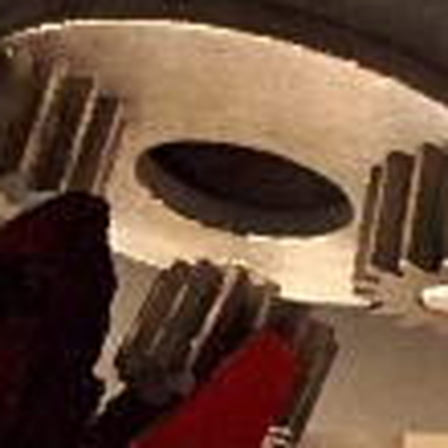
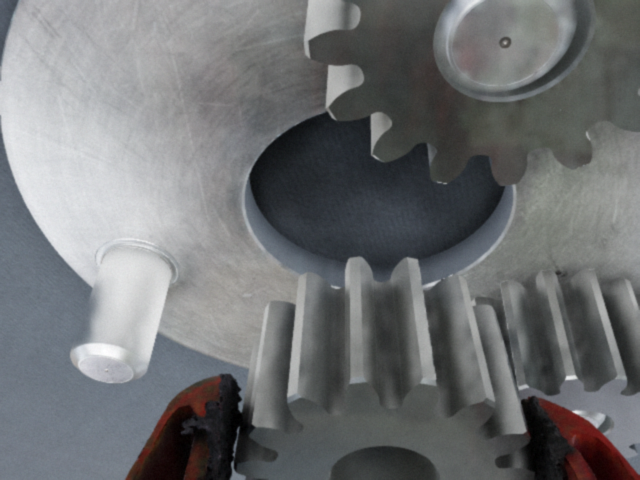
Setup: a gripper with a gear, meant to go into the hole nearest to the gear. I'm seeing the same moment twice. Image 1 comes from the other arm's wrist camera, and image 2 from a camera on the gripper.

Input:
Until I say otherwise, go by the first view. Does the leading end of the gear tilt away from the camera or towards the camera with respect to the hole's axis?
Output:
Away
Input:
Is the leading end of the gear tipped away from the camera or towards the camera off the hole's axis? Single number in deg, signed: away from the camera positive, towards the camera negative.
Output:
5
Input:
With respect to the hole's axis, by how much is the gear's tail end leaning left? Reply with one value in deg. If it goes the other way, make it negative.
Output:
12
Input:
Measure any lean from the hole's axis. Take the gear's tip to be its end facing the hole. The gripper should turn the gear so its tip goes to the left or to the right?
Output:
So the tip goes to the left.
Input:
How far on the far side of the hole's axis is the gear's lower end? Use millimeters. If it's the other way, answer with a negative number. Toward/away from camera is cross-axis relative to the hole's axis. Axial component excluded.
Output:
2.0
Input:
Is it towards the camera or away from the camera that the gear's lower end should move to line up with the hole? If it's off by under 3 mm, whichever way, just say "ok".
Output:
ok
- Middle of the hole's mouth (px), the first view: [242, 195]
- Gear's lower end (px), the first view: [249, 311]
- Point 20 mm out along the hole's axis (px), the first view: [223, 276]
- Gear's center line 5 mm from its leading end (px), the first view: [240, 330]
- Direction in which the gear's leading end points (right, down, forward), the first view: [0.34, -0.71, 0.62]
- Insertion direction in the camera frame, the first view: [0.15, -0.82, 0.55]
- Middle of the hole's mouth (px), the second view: [376, 213]
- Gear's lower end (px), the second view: [376, 351]
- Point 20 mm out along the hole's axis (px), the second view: [377, 298]
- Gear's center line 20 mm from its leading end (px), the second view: [381, 449]
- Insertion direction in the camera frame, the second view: [0.05, -0.75, 0.66]
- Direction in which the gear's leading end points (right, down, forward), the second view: [0.03, -0.58, 0.81]
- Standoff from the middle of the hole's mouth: 25.8 mm
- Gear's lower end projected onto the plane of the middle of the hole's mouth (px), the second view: [375, 239]
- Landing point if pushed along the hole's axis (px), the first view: [272, 205]
